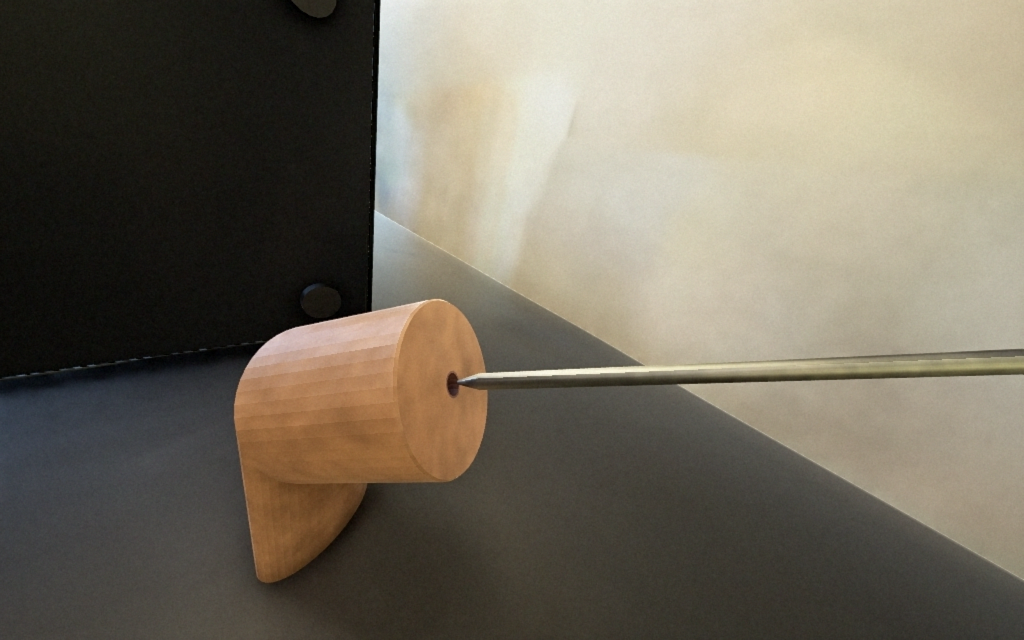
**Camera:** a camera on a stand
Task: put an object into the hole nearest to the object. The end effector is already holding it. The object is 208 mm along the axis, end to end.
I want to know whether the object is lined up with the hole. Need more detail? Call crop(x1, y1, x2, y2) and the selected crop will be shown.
crop(430, 320, 540, 430)
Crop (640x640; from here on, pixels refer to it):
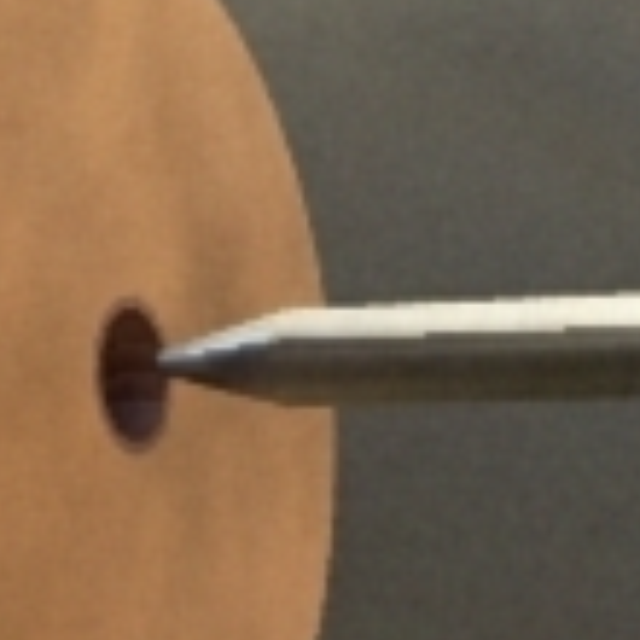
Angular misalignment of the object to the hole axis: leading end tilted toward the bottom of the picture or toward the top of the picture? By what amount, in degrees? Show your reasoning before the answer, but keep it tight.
Leading end at (163, 363)
10 mm back along its center line: (376, 356)
If it were straight, that would be at (375, 339)
The difference has a component of 16.4 px toward the bottom of the picture
At about 24.17 px/mm, that's 16.4 / 24.17 = 0.7 mm
Its back end leans asin(0.7 / 10) = 4° that way, so its leading end points toward the top of the picture
So: 4° up
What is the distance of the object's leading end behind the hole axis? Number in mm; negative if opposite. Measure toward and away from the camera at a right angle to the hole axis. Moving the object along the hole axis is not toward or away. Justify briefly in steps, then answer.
Leading end at (163, 363), hole at (134, 374)
Gap along the axis ≈ 0.5 mm
Pushed straight in, it lands at (153, 365)
Its miss has a component of 19.2 px away from the viewer
Scale that way ≈ 11.32 px/mm
Offset = 19.2 / 11.32 = 1.7 mm
So: +1.7
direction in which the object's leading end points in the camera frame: [-0.95, 0.09, 0.31]
